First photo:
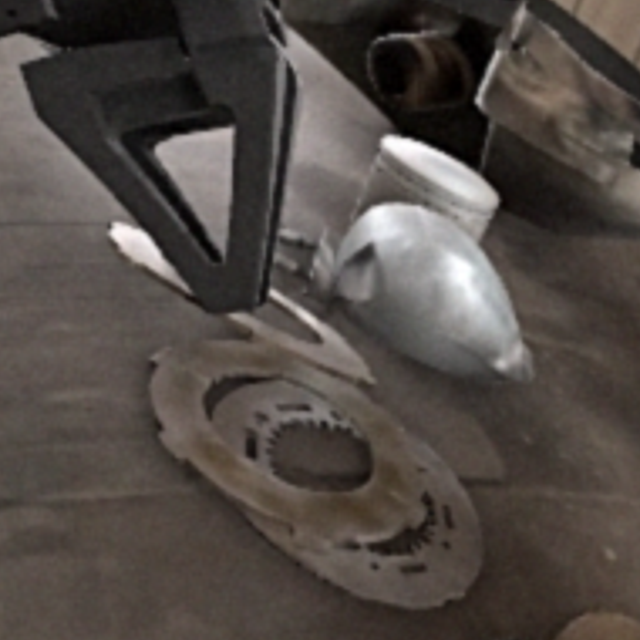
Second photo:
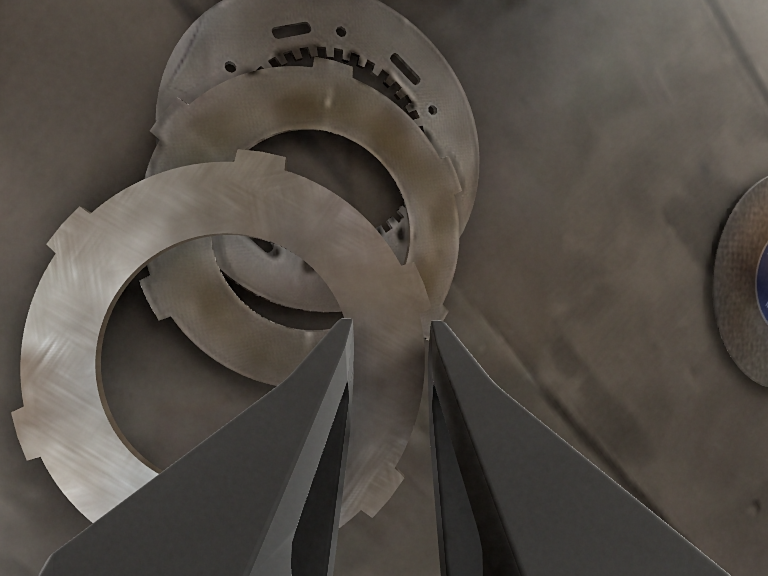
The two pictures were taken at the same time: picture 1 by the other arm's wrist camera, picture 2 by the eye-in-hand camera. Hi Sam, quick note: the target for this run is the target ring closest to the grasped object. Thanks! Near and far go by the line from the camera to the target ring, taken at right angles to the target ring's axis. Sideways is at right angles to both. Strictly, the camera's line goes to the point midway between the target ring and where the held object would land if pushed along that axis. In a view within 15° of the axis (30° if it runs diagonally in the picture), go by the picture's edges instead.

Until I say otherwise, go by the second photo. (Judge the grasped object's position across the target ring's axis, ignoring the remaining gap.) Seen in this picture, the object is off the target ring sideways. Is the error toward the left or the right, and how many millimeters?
Toward the left, 27 mm
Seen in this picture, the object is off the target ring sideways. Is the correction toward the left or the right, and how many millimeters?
Toward the right, 27 mm
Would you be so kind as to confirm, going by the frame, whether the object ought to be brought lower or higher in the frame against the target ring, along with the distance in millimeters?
Higher, 33 mm
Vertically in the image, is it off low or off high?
Low
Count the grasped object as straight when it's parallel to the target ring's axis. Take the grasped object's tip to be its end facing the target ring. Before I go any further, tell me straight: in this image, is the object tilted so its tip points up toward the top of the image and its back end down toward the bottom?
No
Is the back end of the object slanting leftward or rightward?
It slants leftward.
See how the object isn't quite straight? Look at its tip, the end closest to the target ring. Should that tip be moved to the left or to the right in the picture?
Left
